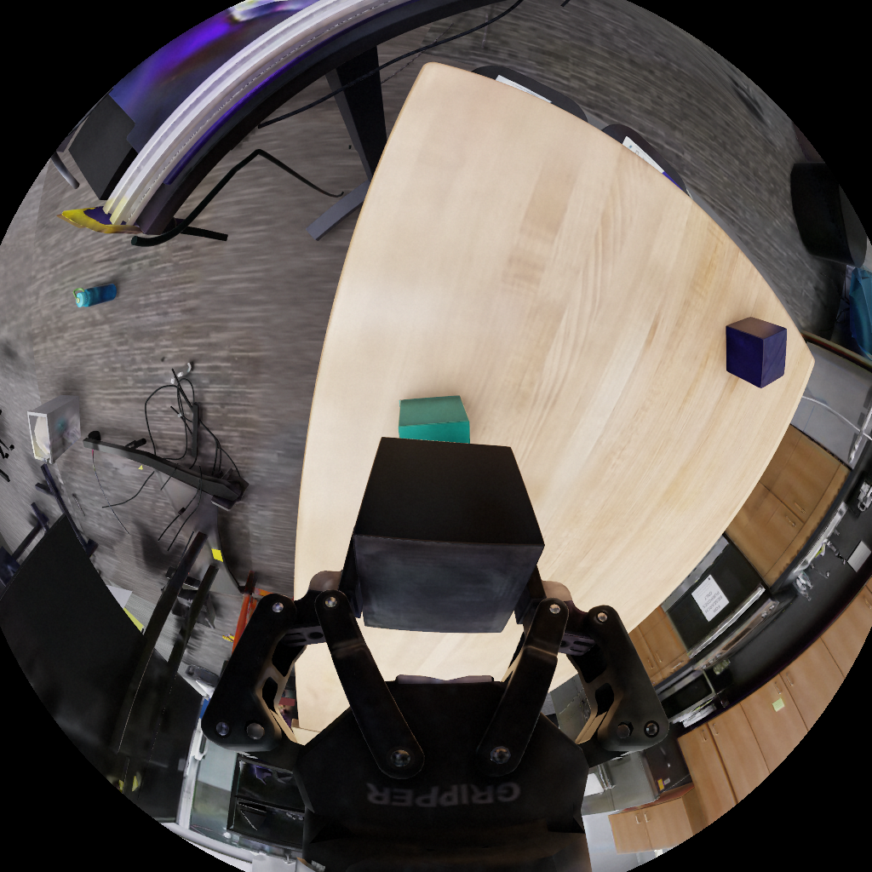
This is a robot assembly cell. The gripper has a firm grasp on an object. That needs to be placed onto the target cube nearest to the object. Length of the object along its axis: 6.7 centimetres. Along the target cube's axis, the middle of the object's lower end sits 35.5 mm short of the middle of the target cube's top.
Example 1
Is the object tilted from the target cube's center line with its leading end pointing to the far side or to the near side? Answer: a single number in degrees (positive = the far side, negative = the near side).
-1
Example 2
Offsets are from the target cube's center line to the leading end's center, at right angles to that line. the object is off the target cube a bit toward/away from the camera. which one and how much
away, 2 mm
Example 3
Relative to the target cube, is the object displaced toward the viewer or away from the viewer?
Away from the viewer
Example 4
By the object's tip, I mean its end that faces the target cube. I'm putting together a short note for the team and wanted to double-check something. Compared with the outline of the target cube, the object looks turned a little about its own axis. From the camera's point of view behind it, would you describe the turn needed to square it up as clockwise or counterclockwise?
Counterclockwise
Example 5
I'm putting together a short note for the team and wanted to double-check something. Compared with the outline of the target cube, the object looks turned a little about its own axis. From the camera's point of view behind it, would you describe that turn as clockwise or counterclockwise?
Clockwise
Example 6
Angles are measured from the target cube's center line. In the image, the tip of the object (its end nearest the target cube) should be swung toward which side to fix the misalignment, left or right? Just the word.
left
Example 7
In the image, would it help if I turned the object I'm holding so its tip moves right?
No
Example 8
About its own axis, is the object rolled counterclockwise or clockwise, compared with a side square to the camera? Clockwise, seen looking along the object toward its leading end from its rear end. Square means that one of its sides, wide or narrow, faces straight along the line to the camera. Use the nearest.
clockwise
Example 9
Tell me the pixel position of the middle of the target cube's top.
[436, 455]
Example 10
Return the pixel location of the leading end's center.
[440, 492]
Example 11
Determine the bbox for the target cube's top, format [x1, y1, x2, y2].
[397, 420, 470, 487]
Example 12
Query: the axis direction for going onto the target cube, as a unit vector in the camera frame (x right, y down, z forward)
[-0.06, -0.46, 0.88]
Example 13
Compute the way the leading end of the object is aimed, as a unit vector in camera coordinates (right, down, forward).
[0.00, -0.49, 0.87]
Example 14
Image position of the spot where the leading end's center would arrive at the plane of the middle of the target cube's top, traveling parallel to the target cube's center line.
[436, 459]
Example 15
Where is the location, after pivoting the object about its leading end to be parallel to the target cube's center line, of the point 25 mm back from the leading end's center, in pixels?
[444, 523]
